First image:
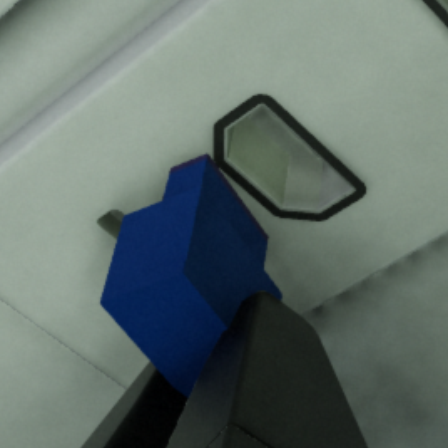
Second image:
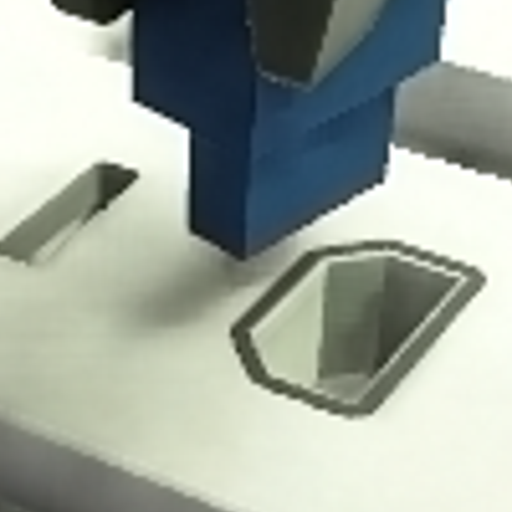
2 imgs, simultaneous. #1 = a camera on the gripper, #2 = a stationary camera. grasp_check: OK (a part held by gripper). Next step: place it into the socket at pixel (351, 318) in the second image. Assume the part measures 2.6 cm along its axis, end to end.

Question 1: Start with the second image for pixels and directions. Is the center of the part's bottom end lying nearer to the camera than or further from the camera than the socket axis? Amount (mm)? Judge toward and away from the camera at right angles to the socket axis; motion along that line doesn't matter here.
further, 7 mm
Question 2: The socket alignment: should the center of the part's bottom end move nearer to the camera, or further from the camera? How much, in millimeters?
nearer, 7 mm
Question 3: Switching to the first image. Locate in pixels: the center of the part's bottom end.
[214, 205]
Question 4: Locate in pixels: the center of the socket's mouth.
[284, 166]
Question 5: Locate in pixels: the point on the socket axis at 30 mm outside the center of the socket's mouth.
[262, 323]
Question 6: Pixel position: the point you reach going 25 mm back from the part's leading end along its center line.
[188, 336]
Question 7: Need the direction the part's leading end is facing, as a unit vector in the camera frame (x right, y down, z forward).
[0.09, -0.69, 0.72]
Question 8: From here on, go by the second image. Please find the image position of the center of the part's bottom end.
[279, 199]
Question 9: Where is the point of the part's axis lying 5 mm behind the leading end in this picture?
[283, 142]
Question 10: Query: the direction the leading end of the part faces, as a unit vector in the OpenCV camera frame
[0.00, 0.72, 0.70]
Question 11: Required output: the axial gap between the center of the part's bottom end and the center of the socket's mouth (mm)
6 mm
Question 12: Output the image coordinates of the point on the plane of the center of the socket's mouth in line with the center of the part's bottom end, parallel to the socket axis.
[275, 259]
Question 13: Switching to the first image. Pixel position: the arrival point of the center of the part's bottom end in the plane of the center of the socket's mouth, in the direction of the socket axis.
[219, 179]
